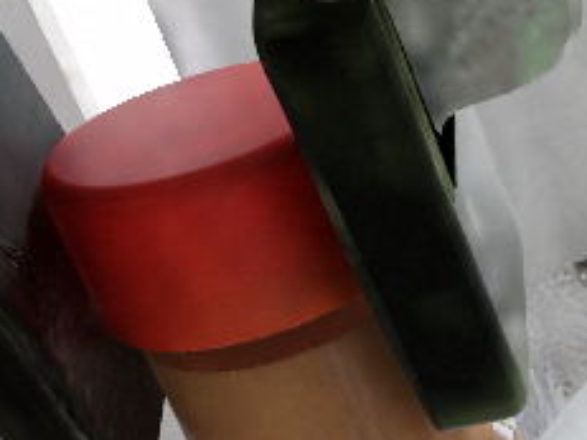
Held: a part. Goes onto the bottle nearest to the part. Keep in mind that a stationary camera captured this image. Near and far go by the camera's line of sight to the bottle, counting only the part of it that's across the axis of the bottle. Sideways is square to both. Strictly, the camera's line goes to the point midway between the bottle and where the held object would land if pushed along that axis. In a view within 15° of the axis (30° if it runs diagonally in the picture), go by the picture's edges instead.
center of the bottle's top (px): (278, 284)
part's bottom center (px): (263, 270)
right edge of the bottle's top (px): (417, 230)
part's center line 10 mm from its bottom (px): (217, 146)
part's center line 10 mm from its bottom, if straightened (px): (211, 153)
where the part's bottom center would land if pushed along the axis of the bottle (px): (270, 286)
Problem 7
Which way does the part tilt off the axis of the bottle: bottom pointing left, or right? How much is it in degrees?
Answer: left, 3 degrees
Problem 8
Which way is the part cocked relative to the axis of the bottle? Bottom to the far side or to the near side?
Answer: near side
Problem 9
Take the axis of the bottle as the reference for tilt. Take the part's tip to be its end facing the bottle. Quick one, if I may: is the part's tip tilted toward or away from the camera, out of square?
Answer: Toward
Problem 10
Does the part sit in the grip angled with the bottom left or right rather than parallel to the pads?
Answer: left
